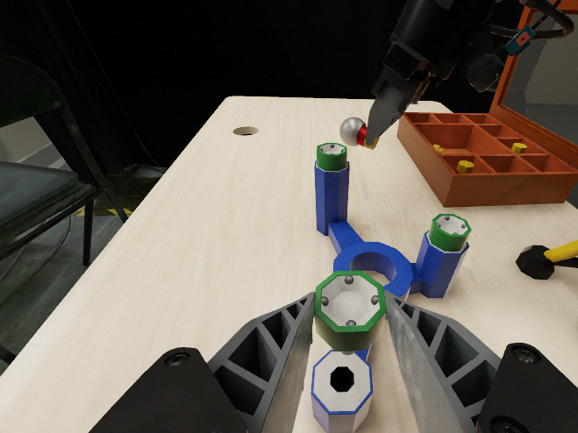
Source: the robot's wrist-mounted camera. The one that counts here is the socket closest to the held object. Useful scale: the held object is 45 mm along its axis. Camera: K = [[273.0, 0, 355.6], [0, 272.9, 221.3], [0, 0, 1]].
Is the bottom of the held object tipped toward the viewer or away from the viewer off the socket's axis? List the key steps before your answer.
If it were straight, the held object would be seen about 27° from end-on
It's seen about 24° from end-on
Its rear end leans 27 - 24 = 3° toward the viewer, so its bottom points away from the viewer
Final answer: away

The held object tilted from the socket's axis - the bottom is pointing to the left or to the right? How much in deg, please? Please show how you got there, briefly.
Bottom at (347, 346)
30 mm back along its center line: (349, 316)
If it were straight, that would be at (350, 314)
The difference has a component of 1.0 px to the left
At about 2.15 px/mm, that's 1.0 / 2.15 = 0.5 mm
Its rear end leans asin(0.5 / 30) = 1° that way, so its bottom points to the right
Final answer: right, 1°

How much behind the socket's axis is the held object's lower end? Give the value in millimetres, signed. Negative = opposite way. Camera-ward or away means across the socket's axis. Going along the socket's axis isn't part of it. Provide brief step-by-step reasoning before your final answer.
Bottom at (347, 346), socket at (342, 379)
Gap along the axis ≈ 32.7 mm
Pushed straight in, it lands at (345, 372)
Its miss has a component of 6.7 px away from the viewer
Scale that way ≈ 1.77 px/mm
Offset = 6.7 / 1.77 = 3.8 mm
Final answer: 3.8
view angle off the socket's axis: 21°
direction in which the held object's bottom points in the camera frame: [-0.04, 0.75, 0.66]
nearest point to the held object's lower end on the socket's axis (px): (343, 352)
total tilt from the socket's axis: 3°
